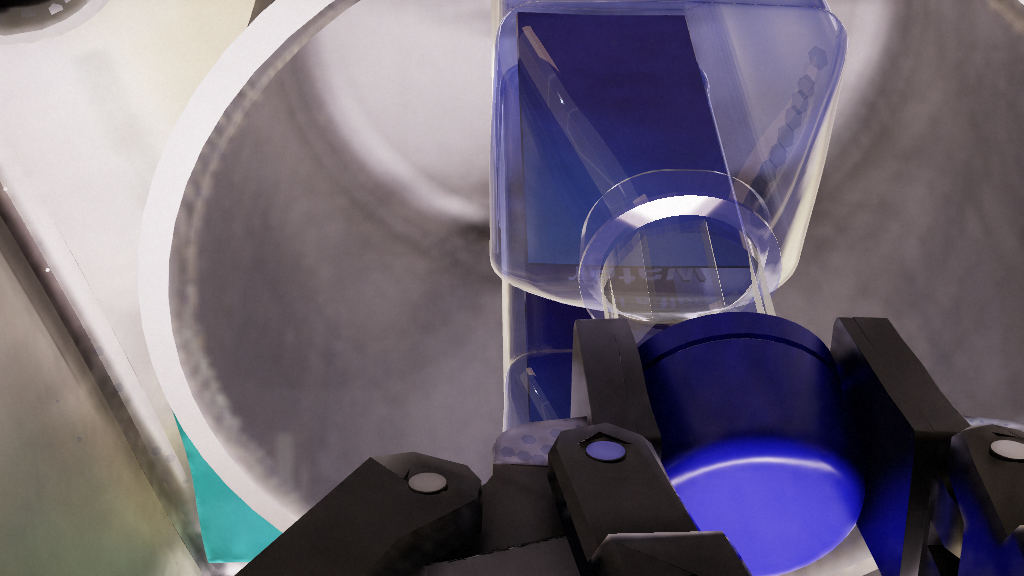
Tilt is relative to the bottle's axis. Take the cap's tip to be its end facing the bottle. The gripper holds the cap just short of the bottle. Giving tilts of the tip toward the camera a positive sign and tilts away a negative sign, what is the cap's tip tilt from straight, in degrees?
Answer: +2.1°

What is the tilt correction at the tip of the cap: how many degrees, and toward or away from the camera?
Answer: 2.1° away from the camera

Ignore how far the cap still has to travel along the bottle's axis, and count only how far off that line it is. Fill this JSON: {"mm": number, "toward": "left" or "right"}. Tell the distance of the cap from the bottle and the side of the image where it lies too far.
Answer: {"mm": 3.1, "toward": "right"}

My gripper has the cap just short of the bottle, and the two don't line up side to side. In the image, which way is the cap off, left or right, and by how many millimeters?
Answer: Right, 3.1 mm

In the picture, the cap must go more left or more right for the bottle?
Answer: More left
